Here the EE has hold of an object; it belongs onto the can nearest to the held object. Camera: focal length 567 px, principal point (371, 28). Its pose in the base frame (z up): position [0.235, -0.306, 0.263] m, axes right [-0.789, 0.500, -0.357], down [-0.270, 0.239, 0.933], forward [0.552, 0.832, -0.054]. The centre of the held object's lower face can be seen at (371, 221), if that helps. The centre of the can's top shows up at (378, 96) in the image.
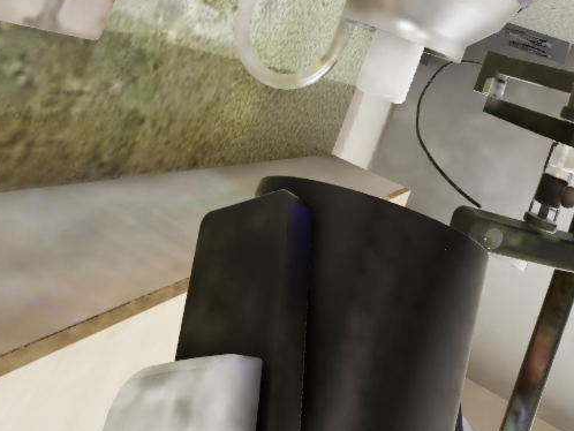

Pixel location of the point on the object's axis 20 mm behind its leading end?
(341, 319)
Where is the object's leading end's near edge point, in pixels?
(381, 197)
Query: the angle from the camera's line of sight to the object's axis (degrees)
80
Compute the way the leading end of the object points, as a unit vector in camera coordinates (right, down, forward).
[0.30, -0.83, 0.46]
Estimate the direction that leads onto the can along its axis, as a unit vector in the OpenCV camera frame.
[0.36, -0.93, 0.05]
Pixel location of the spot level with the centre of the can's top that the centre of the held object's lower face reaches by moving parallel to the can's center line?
(412, 111)
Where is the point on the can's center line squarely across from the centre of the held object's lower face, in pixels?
(338, 199)
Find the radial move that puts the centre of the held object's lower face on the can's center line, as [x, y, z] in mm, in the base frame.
[10.6, 1.8, 0.0]
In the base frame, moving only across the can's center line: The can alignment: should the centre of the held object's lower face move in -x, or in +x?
+x
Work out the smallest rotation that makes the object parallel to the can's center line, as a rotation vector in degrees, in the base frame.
[-20, 14, 0]
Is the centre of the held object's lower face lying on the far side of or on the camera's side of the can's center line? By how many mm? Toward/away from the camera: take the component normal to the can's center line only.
Unclear from this view: probably between 17.0 mm to the camera's side and 1.0 mm to the far side. I'd look again from closer, or from another side.
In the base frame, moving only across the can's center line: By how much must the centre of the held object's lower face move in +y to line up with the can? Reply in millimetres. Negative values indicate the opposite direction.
1.8
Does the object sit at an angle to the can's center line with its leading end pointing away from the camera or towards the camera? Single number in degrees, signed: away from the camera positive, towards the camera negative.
24
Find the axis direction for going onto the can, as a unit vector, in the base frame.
[0.00, 0.00, -1.00]
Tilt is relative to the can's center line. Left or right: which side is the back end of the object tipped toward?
Right
